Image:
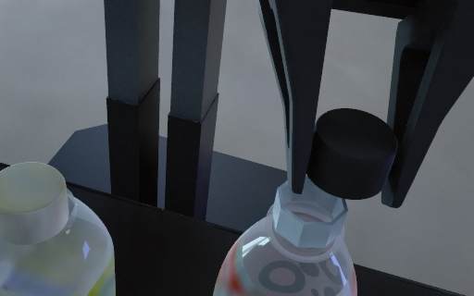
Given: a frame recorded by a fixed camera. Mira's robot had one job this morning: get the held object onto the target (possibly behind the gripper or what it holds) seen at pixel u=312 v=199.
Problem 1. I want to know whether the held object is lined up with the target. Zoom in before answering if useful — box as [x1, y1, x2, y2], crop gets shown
[250, 80, 450, 280]
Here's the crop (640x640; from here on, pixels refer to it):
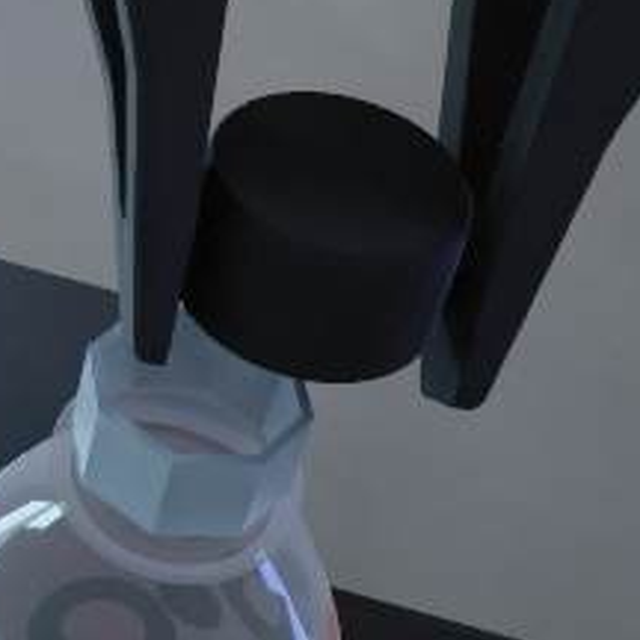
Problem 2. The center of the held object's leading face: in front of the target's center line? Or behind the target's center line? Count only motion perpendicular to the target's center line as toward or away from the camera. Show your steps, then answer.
Lower end at x=303, y=285, target at x=201, y=381
Gap along the axis ≈ 15.6 mm
Pushed straight on, it lands at x=273, y=380
Its miss has a component of 21.1 px away from the viewer
Scale that way ≈ 5.86 px/mm
Offset = 21.1 / 5.86 = 3.6 mm
So: behind
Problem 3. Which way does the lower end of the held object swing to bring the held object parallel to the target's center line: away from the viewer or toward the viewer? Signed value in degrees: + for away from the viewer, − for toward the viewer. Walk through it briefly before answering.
If it were straight, the held object would be seen about 50° from end-on
It's seen about 54° from end-on
Its top leans 54 - 50 = 4° away from the viewer, so its lower end points toward the viewer
So: 4
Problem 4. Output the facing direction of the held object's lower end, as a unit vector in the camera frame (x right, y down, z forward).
[-0.12, 0.79, 0.60]
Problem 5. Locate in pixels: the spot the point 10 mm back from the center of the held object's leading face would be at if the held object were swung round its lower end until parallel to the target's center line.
x=325, y=218
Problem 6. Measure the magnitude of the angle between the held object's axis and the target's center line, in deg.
4°
